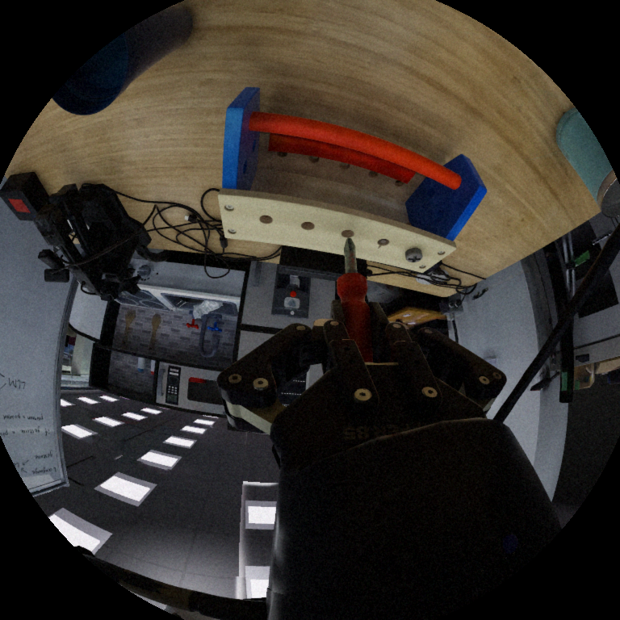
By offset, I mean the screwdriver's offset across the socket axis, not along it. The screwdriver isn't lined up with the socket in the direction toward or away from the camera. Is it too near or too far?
Too near
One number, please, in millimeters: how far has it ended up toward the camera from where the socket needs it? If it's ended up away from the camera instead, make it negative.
+3.8 mm
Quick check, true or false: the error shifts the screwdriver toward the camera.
True
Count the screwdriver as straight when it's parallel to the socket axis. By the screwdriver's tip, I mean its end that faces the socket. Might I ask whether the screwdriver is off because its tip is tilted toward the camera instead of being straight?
No
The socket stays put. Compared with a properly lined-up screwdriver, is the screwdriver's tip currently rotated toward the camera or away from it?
The tip is rotated 13° away from the camera.
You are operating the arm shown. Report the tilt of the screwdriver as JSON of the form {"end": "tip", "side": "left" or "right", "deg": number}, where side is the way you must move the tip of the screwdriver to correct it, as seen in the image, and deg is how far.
{"end": "tip", "side": "right", "deg": 2}
